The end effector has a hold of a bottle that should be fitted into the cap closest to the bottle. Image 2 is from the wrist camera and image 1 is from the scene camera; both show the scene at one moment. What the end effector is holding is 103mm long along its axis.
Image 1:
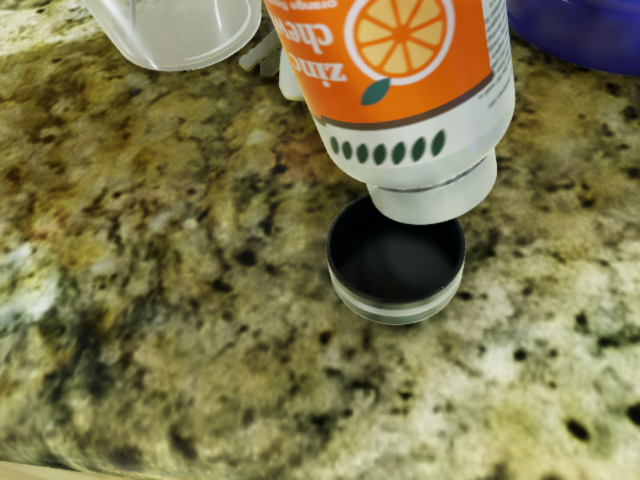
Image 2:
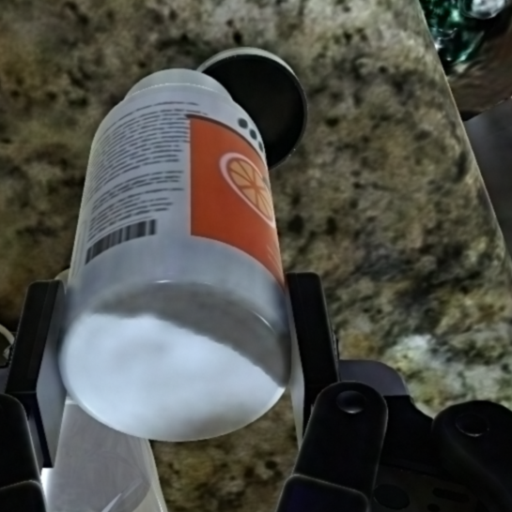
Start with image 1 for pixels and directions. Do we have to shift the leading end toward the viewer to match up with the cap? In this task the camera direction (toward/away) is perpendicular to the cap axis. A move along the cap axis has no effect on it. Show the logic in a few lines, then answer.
Image 1: leading end at (431, 177), cap at (394, 242)
Image 2: leading end at (177, 123), cap at (244, 117)
Let g be the gap along the axis, d the offset away from image 1's camera, and s the offset to the right in image 1
s ≈ 10.1 mm
In image 1 it looks 18.6 mm out along the axis: 0.56 g + 0.83 d - 0.05 s = 18.6
In image 2 it looks -20.3 mm across the axis (right is positive): -0.97 d - 0.23 s = -20.3
Solving: g = 6.6 mm, d = 18.5 mm
Answer: Yes
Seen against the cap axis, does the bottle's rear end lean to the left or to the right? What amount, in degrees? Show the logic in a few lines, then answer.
Leading end at (431, 177)
50 mm back along its center line: (390, 20)
If it were straight, that would be at (440, 28)
The difference has a component of 49.9 px to the left
At about 4.51 px/mm, that's 49.9 / 4.51 = 11.1 mm
Its rear end leans asin(11.1 / 50) = 13° that way, so its leading end points to the right
Answer: Left, 13°
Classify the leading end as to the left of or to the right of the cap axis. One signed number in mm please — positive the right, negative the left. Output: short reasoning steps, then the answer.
Leading end at (431, 177), cap at (394, 242)
Gap along the axis ≈ 6.7 mm
Pushed straight in, it lands at (430, 192)
Its miss has a component of 34.7 px to the right
Scale that way ≈ 3.45 px/mm
Offset = 34.7 / 3.45 = 10.1 mm
Answer: +10.1
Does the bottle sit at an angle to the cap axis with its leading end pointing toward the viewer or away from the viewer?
Toward
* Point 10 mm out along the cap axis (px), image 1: (394, 221)
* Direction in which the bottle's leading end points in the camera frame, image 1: [0.32, 0.64, 0.69]
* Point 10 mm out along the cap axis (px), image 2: (246, 126)
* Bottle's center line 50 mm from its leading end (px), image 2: (176, 219)
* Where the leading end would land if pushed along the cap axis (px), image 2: (178, 117)
